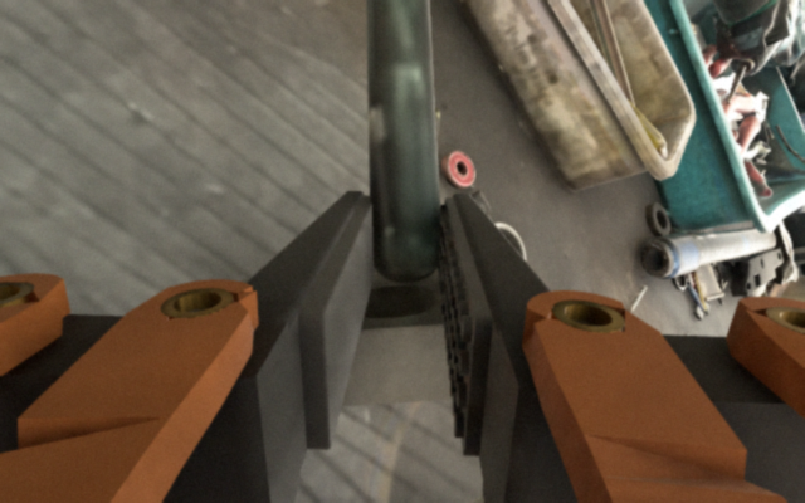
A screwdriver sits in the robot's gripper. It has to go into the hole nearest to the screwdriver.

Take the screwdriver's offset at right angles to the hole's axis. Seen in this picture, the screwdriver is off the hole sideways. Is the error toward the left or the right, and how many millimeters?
Toward the right, 4.2 mm
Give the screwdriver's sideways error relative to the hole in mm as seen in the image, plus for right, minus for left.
+4.2 mm
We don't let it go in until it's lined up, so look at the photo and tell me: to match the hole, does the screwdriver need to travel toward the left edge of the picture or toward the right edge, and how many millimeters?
Toward the left edge, 4.2 mm
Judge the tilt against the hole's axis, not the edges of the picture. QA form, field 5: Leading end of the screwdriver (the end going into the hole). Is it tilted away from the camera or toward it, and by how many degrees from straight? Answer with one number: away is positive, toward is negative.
3°
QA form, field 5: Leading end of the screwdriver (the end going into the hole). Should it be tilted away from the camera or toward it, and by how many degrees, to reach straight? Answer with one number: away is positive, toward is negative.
-3°
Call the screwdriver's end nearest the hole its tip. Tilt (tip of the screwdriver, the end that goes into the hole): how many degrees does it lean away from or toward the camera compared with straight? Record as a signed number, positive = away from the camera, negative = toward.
3°
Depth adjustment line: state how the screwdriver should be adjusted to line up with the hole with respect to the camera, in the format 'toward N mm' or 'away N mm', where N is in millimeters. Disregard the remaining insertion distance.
toward 8.4 mm
